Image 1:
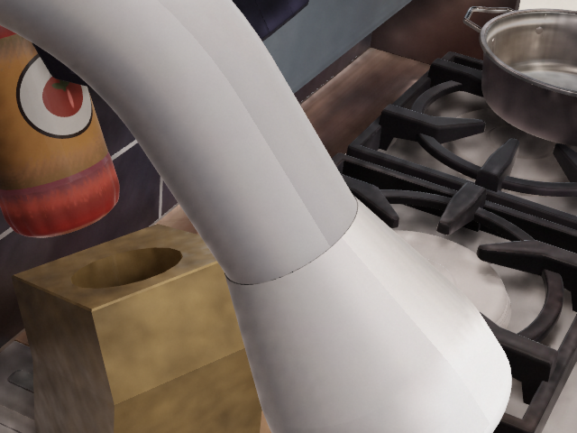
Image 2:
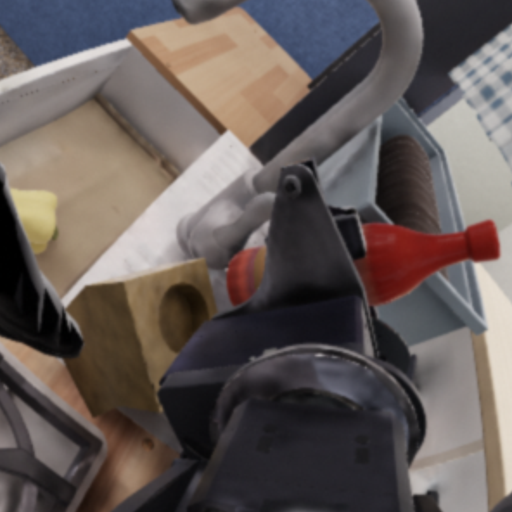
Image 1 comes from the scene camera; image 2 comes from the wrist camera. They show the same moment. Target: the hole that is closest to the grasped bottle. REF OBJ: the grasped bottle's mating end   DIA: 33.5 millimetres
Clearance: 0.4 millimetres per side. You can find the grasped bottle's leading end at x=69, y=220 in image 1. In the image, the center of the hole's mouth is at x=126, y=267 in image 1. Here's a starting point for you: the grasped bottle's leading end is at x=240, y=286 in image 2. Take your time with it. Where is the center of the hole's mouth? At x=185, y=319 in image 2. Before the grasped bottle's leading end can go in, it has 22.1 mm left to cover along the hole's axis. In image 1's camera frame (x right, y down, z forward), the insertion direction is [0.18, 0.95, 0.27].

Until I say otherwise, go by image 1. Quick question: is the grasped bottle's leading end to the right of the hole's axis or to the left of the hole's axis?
left
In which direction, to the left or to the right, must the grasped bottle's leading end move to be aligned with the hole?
right
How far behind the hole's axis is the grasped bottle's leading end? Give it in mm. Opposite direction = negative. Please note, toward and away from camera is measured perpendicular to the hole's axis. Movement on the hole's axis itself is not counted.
-15.7
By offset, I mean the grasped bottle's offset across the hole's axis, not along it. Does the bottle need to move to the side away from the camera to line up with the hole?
Yes
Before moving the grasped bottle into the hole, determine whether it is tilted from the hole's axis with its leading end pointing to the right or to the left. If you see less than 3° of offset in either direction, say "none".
right
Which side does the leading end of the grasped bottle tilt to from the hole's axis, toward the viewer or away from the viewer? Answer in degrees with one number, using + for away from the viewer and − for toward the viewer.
3
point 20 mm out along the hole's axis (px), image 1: x=112, y=205
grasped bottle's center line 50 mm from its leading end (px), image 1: x=13, y=53
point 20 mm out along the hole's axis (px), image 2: x=218, y=317
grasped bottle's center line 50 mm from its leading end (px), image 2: x=343, y=270
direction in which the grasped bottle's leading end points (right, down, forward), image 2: [-0.90, 0.22, 0.36]
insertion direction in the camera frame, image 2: [-0.87, 0.21, 0.44]
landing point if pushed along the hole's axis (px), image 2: x=204, y=290
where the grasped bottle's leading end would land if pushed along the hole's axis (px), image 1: x=86, y=292
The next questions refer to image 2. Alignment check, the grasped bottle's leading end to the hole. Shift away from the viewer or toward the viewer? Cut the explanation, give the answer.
toward
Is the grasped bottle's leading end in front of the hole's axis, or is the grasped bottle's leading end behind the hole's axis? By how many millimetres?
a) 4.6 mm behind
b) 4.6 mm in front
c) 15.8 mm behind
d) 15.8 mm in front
c
